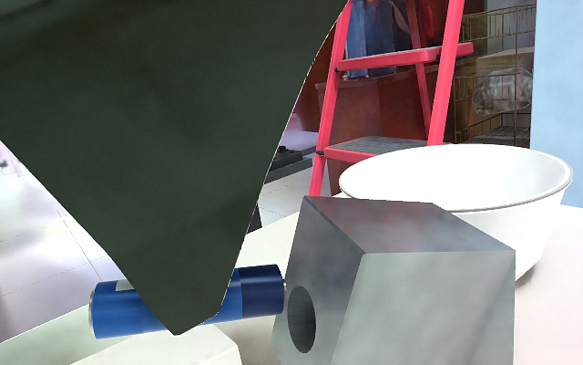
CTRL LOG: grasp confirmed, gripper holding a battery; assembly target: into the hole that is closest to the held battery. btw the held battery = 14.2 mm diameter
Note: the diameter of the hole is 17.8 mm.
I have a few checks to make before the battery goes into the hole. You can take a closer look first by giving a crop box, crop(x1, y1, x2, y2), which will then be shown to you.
crop(100, 45, 420, 365)
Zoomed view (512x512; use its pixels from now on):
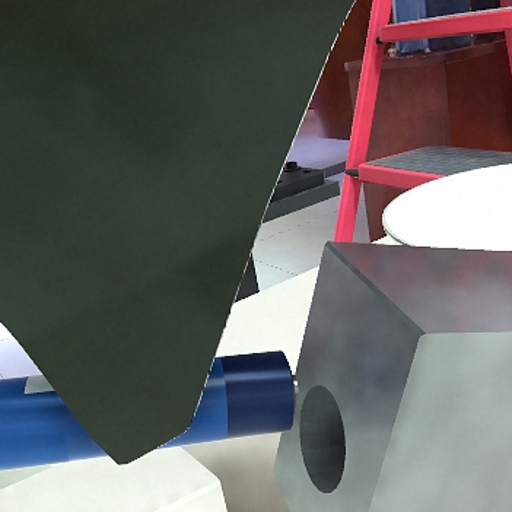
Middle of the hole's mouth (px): (320, 437)
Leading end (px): (295, 388)
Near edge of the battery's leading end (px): (302, 387)
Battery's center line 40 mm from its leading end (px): (59, 417)
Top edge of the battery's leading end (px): (291, 355)
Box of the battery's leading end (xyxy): [287, 355, 303, 423]
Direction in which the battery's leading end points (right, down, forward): [0.96, -0.04, 0.26]
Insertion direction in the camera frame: [0.90, 0.06, 0.42]
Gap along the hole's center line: 2.7 mm
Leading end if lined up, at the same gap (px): (307, 439)
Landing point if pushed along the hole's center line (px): (308, 388)
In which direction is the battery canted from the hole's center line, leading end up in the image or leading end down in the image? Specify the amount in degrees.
Up, 3 degrees
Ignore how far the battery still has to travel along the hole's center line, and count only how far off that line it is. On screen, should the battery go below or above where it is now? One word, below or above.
below
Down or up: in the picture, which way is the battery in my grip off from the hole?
up
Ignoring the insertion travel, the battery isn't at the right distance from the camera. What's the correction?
Bring it closer to the camera.
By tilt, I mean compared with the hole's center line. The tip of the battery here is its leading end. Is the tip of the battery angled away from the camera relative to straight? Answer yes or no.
no
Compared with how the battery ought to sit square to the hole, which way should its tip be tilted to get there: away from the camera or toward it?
Away from the camera
